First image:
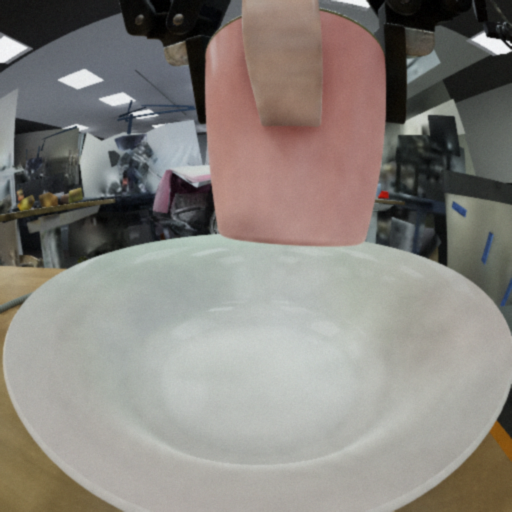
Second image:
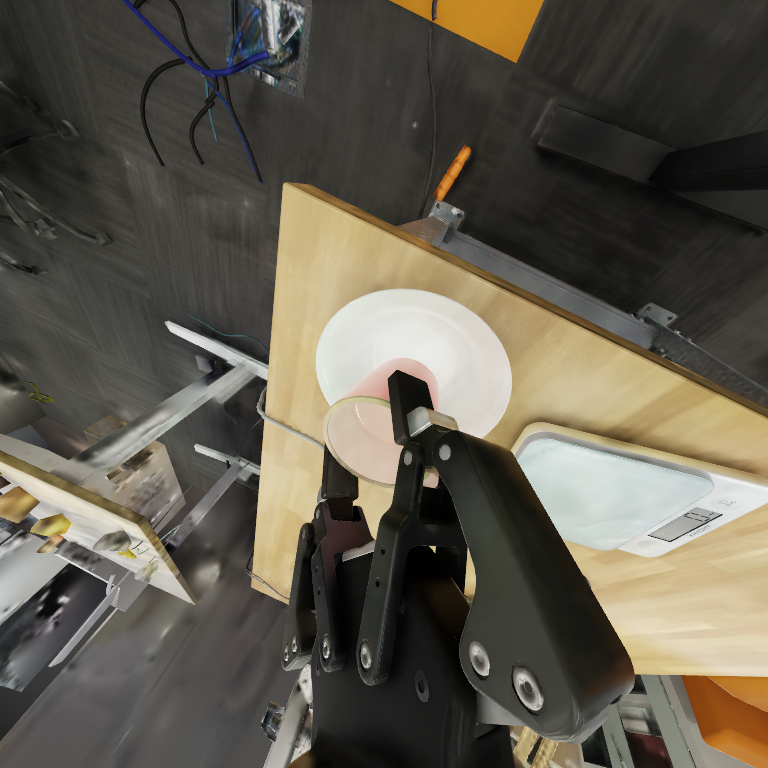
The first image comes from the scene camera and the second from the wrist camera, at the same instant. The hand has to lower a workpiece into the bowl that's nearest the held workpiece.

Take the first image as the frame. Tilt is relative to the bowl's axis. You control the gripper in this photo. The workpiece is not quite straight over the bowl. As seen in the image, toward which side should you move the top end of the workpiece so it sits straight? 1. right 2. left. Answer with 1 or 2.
2
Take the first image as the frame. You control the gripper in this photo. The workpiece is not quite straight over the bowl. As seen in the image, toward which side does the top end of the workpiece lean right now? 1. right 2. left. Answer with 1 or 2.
1
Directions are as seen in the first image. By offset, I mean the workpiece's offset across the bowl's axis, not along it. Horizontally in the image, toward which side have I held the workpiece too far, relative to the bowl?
The right.
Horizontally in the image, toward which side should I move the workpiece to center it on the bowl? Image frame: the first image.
The left.
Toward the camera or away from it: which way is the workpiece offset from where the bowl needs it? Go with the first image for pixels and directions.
Away
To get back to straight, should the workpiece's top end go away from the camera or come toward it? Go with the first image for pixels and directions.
Toward
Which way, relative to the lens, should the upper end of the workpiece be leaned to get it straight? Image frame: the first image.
Toward the lens
